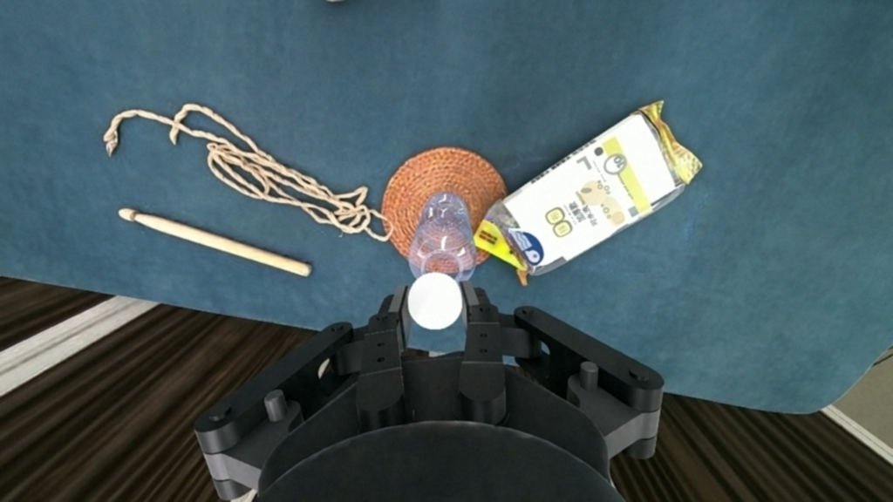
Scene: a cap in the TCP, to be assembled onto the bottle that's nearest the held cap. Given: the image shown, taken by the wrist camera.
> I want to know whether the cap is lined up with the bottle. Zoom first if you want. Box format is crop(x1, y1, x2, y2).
crop(390, 240, 500, 350)
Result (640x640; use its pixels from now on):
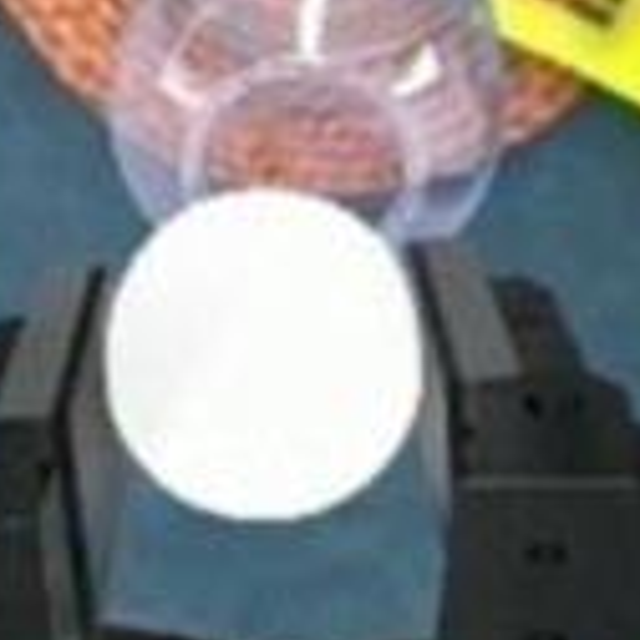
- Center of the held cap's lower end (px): (264, 338)
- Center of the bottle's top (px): (303, 170)
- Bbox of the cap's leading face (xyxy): [109, 187, 418, 487]
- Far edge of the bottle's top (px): (293, 279)
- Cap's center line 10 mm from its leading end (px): (263, 365)
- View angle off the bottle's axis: 25.2°
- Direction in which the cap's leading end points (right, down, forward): [-0.03, -0.10, 0.99]
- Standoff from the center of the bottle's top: 39.5 mm
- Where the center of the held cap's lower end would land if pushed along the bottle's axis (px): (282, 175)
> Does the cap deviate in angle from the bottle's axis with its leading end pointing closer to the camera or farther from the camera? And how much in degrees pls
16.2° farther
